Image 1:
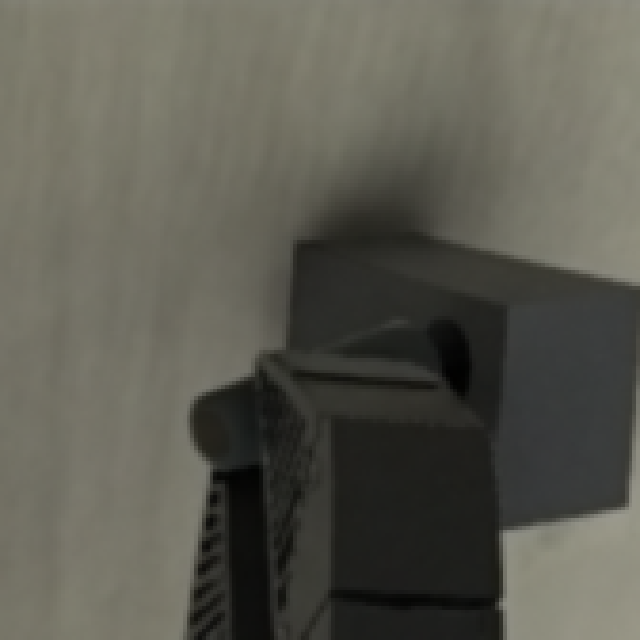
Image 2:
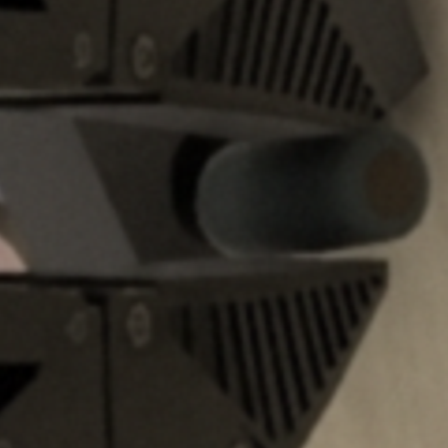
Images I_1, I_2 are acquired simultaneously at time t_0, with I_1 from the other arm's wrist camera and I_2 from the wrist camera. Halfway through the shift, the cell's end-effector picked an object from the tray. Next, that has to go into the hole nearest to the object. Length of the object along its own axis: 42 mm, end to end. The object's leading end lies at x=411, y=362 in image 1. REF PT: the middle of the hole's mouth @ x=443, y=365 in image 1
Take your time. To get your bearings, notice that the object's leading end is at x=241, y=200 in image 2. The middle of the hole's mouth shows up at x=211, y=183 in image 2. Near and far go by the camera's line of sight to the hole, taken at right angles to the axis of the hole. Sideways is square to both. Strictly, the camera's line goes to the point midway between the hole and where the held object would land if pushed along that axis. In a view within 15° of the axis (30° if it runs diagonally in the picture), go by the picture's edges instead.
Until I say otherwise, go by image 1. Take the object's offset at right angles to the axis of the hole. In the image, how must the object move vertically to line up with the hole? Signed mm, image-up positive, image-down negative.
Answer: -1 mm
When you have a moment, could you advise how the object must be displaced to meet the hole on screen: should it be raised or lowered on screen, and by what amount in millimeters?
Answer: Lowered, 1 mm
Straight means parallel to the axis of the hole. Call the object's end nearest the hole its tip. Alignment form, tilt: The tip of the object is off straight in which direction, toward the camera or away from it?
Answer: The tip is off straight by 9.5° away from the camera.
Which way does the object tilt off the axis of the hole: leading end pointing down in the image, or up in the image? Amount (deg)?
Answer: 11.5° up
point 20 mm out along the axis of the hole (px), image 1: x=340, y=376
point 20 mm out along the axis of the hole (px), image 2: x=301, y=184
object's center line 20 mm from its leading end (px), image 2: x=310, y=200
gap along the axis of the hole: 7 mm
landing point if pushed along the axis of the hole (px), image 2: x=208, y=200
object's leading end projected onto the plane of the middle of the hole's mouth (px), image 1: x=449, y=358
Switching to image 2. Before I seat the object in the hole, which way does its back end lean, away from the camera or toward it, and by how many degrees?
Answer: Toward the camera, by 14.8 degrees.
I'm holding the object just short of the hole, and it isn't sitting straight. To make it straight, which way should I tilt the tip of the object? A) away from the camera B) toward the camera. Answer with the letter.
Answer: B
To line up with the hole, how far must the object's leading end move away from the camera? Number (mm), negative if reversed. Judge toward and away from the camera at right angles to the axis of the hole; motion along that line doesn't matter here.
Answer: +1
